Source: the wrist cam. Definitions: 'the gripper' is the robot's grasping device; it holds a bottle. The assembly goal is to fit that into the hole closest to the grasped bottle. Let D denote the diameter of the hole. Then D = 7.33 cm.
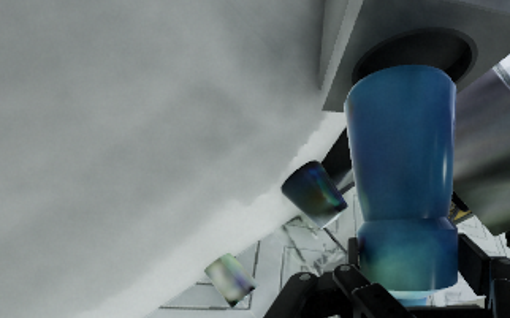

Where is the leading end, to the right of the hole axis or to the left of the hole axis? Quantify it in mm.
Left, 9.8 mm
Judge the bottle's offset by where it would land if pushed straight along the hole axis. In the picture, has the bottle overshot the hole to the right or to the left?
It has overshot to the left.
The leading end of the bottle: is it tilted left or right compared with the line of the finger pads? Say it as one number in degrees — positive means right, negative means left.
0
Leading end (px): [397, 96]
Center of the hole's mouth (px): [411, 74]
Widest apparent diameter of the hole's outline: 119 px
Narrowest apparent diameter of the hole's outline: 64 px
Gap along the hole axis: 13.8 mm
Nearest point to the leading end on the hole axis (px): [412, 94]
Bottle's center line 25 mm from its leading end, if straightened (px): [399, 132]
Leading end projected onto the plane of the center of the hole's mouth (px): [396, 76]
